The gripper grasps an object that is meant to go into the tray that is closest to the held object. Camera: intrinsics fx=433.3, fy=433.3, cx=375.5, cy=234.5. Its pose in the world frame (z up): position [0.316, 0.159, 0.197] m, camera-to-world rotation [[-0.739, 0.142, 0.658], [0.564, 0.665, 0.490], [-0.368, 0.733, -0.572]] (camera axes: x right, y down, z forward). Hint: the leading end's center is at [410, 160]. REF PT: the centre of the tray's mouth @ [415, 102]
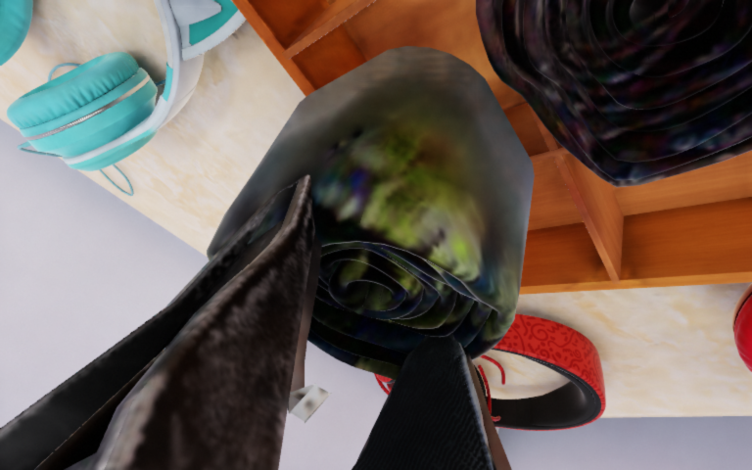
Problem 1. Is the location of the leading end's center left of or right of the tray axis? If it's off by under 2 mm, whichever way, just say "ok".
Right

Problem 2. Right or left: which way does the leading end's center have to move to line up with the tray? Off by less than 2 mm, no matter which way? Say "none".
Left

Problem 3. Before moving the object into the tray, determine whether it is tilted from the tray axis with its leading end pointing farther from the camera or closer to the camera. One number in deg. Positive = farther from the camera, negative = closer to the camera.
-1

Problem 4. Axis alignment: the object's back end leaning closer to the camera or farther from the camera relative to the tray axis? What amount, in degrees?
Farther, 1°

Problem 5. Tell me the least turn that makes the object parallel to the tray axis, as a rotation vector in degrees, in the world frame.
[5, 2, 0]

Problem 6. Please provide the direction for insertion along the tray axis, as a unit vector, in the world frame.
[0.00, 0.00, -1.00]

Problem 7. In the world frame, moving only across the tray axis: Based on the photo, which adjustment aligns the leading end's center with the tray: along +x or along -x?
+x

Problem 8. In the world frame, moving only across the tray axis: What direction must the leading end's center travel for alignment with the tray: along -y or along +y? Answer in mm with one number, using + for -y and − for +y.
6.7

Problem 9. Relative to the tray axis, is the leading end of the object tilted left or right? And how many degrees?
Left, 5°
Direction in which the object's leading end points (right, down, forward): [0.29, -0.78, 0.55]
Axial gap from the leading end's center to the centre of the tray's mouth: 32.4 mm
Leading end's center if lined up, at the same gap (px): [387, 151]
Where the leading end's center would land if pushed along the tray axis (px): [435, 110]
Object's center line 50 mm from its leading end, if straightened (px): [356, 266]
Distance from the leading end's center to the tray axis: 9.1 mm
